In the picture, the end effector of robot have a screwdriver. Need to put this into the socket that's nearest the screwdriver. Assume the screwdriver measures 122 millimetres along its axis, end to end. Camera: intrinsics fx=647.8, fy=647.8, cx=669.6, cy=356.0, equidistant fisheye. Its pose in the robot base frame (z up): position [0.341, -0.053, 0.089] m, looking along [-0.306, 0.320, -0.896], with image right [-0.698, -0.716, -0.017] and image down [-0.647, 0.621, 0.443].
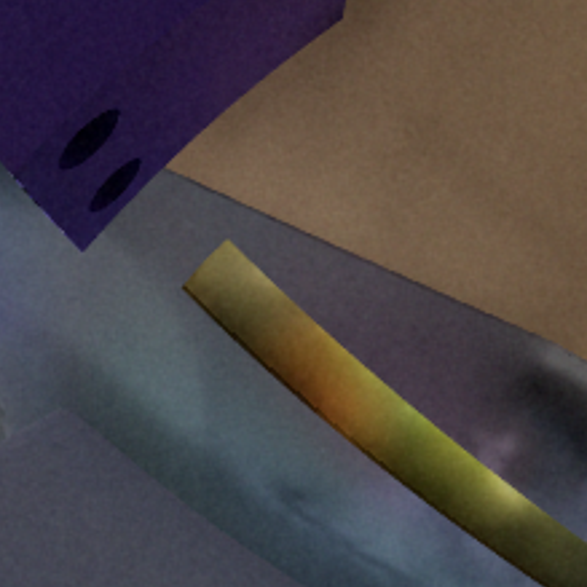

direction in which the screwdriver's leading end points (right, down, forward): [-0.69, -0.65, -0.31]
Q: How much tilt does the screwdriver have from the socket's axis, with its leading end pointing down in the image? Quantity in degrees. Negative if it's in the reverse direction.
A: 0
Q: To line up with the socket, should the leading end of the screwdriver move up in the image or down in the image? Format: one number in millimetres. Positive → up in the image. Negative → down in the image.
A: -0.1
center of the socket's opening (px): (89, 139)
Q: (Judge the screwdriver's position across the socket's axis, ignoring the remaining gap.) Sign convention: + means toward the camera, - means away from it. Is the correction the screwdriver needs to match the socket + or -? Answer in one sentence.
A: The correction is -.
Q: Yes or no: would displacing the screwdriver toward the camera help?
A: No
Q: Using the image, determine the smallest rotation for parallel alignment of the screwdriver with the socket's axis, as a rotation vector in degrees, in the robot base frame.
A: [0, 0, 1]
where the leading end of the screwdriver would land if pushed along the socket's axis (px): (84, 131)
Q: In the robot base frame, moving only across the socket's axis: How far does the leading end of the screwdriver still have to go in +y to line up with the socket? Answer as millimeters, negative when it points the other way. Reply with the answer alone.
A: +1.4
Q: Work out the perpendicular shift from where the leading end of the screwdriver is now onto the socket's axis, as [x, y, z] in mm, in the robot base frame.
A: [0.0, 1.4, -1.4]
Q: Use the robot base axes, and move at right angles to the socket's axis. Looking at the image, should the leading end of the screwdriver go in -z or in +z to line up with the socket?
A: -z
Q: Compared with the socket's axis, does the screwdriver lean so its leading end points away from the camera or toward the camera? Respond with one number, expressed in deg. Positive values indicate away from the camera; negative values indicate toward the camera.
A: -1
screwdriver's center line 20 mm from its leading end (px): (354, 404)
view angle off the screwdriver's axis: 72 deg
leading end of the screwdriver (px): (203, 262)
